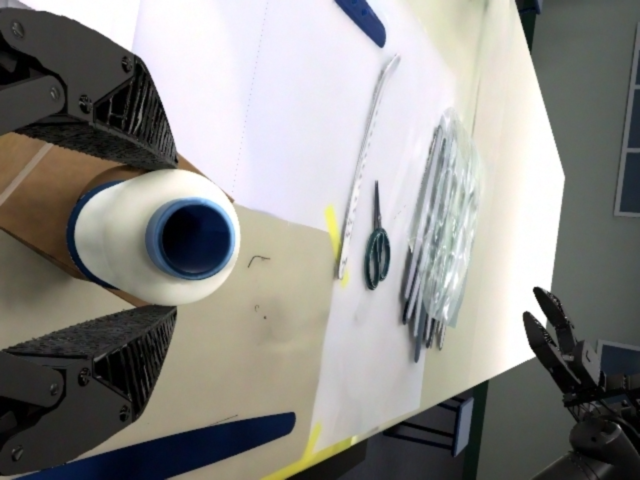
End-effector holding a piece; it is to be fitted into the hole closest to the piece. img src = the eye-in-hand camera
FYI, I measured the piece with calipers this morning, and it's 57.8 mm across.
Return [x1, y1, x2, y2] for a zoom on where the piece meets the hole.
[0, 150, 330, 480]
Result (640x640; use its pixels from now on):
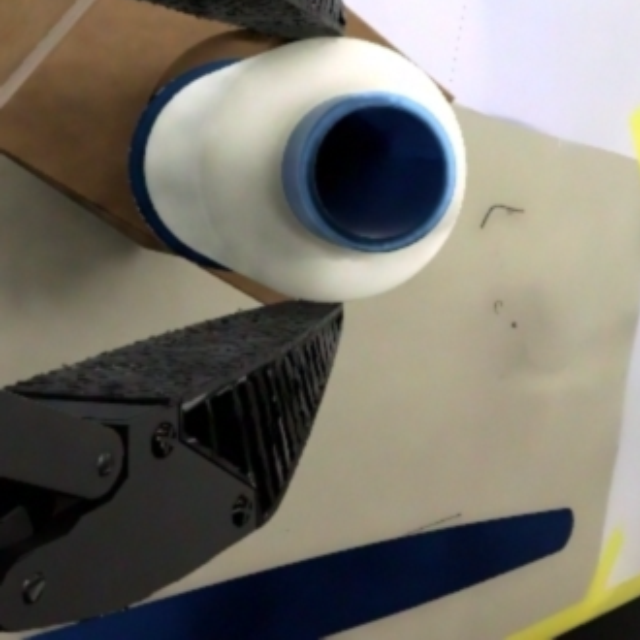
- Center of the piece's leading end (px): (246,165)
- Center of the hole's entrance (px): (259,132)
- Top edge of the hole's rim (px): (247,28)
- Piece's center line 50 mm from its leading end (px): (292,166)
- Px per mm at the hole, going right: 3.5
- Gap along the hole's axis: 24 mm
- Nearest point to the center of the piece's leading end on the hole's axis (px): (276,150)
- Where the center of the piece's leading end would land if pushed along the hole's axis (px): (231,146)
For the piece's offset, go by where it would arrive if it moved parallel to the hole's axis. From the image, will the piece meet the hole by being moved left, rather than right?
No
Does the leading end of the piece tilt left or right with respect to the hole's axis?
Left
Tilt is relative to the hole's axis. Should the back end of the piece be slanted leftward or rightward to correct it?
It should be slanted leftward.
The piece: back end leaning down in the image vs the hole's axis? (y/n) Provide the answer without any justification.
No
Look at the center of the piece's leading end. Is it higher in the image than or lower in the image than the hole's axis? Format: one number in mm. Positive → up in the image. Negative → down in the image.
-3
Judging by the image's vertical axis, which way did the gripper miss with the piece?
Down
